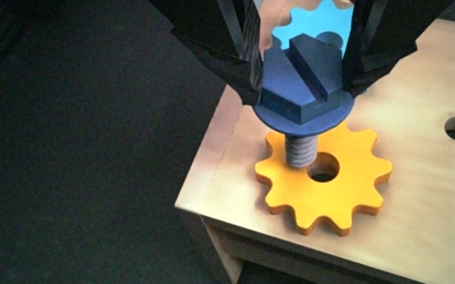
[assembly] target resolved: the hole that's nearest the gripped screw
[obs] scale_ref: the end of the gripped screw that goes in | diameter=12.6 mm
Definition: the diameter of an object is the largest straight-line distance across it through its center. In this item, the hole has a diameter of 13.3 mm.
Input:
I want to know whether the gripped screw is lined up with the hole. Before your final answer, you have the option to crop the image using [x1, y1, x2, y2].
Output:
[250, 90, 370, 210]
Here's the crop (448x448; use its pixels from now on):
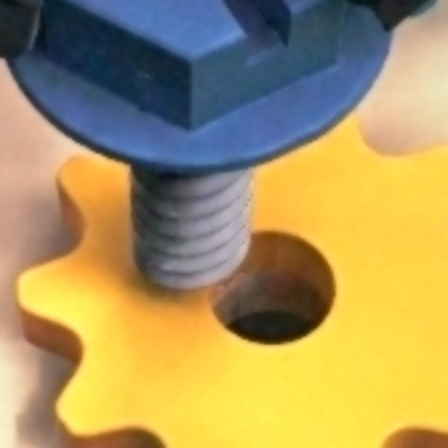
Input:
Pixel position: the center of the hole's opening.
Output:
(270, 286)
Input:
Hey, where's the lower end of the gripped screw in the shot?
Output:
(185, 250)
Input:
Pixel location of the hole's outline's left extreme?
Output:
(205, 285)
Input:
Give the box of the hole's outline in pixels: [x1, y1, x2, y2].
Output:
[206, 230, 334, 344]
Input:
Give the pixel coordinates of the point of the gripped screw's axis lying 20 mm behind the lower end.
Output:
(185, 158)
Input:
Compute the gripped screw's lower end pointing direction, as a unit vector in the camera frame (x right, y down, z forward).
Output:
[0.12, 0.48, 0.87]
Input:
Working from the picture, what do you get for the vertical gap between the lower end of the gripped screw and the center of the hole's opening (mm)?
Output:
1.8
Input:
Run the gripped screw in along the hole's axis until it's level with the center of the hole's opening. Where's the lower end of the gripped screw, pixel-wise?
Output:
(185, 258)
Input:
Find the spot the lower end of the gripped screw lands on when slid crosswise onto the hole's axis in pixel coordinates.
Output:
(270, 279)
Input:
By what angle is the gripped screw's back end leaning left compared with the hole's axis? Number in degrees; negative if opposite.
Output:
-0.8
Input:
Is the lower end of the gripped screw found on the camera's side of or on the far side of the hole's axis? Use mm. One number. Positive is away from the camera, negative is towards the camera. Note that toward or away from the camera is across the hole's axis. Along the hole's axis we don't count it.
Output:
3.2
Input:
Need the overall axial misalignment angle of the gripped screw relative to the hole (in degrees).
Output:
0.8
